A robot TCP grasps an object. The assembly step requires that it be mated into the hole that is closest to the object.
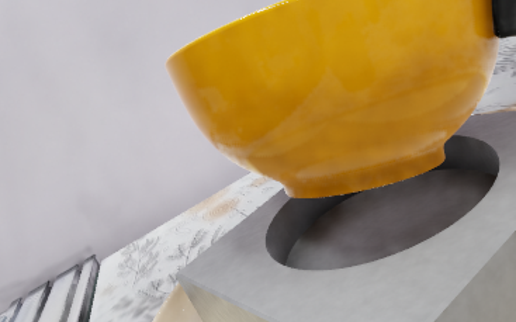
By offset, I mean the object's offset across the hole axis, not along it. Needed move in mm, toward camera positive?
-5.0 mm
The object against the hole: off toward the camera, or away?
toward the camera
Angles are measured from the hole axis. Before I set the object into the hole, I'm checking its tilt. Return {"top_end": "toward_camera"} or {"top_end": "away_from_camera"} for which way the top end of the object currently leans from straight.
{"top_end": "away_from_camera"}
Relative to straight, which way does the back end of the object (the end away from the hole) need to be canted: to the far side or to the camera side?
Camera side
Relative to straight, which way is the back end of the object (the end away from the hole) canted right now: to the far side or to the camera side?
Far side
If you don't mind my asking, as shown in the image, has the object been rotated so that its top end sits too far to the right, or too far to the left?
Its top end sits 11° too far to the right.
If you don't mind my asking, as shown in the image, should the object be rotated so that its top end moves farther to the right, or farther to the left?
Its top end should move 11° farther to the left.
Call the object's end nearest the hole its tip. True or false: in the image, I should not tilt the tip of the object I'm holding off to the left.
True
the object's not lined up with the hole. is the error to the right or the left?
to the right
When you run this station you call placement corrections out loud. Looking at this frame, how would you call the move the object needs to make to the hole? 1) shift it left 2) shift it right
1
